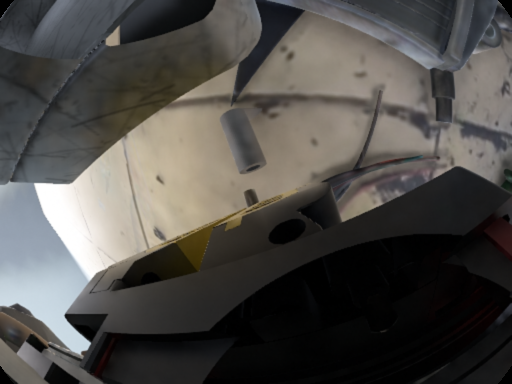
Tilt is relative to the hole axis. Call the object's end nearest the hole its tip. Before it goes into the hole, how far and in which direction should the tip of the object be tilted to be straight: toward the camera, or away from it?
9.3° toward the camera
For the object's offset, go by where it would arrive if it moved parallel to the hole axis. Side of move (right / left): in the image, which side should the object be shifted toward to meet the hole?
Right
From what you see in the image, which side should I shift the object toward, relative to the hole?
The right
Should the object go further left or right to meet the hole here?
right
